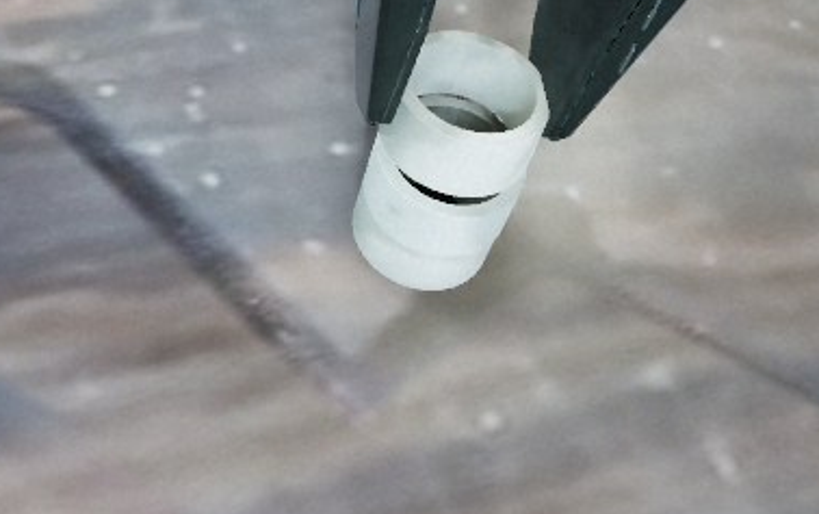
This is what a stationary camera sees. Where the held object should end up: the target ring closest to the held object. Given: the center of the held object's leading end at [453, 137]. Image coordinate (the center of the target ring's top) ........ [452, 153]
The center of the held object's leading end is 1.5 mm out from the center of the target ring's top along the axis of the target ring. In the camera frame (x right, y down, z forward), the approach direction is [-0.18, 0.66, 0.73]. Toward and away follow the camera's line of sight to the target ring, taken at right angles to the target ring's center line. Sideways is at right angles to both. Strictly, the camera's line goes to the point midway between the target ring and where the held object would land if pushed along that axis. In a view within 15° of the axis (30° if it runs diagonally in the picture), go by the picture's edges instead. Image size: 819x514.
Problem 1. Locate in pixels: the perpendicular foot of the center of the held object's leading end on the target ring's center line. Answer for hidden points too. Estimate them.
[455, 146]

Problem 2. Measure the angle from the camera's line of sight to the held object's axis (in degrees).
45.3

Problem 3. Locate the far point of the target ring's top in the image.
[473, 101]

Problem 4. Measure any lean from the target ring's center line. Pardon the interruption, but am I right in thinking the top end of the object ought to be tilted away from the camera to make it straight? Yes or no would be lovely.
No

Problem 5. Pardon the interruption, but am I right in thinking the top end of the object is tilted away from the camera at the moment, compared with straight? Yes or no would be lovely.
Yes

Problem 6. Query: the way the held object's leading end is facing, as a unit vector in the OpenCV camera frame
[-0.18, 0.71, 0.68]

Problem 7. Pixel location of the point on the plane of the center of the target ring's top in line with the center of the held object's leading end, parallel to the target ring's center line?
[450, 144]

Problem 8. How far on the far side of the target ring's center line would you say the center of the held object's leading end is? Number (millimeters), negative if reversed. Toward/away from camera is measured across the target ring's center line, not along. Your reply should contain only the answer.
1.4

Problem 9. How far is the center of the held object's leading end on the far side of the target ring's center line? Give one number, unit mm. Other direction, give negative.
1.4

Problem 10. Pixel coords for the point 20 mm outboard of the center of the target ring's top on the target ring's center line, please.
[492, 55]

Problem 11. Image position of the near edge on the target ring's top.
[429, 211]
